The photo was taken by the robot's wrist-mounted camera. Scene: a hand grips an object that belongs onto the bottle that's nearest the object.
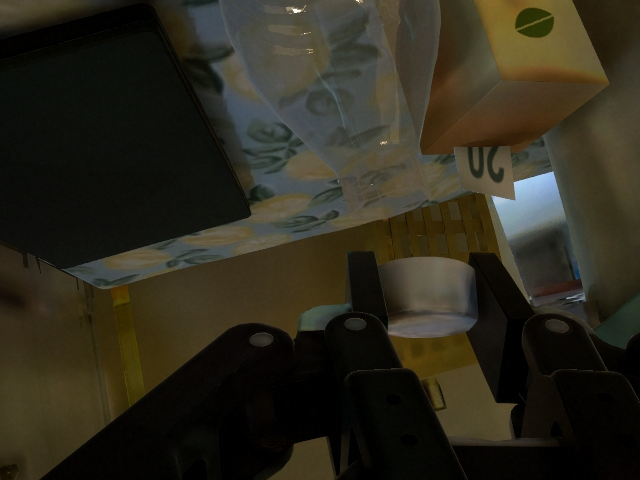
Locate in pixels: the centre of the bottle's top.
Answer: [390, 205]

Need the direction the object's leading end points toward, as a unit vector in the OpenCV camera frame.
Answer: [0.01, -0.93, 0.38]

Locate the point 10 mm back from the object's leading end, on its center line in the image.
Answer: [423, 310]

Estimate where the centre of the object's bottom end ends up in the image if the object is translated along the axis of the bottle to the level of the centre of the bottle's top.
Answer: [399, 202]

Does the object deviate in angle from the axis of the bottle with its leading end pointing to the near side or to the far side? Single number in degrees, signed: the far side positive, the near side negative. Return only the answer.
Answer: 8

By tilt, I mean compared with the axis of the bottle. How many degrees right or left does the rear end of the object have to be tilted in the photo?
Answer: 13° right.

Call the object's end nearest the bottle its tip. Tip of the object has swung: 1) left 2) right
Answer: 2

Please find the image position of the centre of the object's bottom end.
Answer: [421, 273]
